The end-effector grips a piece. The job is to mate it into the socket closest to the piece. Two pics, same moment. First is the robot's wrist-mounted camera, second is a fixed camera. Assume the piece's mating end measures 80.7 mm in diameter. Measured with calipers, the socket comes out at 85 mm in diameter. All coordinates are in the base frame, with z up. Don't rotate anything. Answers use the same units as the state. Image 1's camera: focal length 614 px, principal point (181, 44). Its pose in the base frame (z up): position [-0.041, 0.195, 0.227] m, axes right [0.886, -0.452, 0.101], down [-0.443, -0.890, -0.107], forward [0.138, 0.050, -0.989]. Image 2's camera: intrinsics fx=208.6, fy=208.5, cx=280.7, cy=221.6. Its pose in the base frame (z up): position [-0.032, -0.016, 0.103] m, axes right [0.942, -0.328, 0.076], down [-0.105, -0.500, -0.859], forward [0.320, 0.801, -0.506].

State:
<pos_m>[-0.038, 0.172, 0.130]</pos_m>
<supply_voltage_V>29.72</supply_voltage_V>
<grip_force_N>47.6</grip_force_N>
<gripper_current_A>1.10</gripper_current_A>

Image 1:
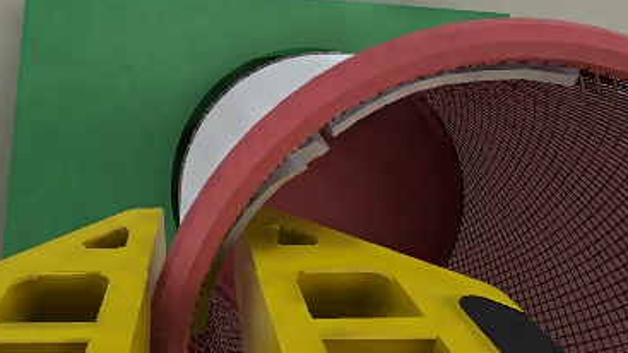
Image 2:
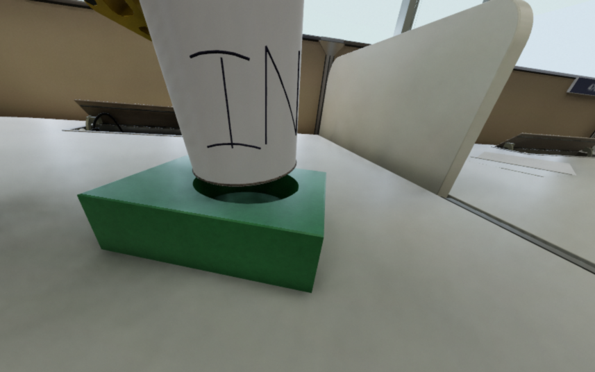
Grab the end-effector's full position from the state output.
[-0.038, 0.172, 0.130]

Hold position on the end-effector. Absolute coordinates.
[-0.038, 0.172, 0.130]
